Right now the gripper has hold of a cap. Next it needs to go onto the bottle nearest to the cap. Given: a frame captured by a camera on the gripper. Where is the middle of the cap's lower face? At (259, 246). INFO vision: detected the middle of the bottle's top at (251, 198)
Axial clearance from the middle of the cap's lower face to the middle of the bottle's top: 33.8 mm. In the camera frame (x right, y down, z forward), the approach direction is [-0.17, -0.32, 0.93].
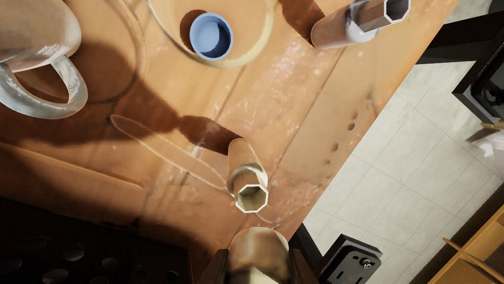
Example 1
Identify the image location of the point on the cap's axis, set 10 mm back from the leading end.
(258, 266)
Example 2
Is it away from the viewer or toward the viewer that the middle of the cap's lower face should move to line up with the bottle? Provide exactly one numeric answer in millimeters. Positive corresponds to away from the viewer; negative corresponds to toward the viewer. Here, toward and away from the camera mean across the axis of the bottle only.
-2.9
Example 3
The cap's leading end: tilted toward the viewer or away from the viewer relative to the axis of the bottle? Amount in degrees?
0°
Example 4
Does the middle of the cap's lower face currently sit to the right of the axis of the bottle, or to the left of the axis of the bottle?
left
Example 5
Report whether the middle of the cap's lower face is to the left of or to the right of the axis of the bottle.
left
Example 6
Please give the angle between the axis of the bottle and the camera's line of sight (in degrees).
36
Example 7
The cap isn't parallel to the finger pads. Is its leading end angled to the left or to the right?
right
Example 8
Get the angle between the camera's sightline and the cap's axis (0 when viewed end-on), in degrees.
50
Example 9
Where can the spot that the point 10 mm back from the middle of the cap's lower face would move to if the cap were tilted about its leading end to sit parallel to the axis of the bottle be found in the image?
(264, 265)
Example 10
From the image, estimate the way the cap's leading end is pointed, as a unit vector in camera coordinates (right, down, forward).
[0.08, -0.37, 0.93]
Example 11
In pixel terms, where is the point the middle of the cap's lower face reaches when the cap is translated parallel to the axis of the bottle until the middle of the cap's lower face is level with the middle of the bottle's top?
(248, 203)
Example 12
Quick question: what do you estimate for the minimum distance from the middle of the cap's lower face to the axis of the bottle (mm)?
4.0
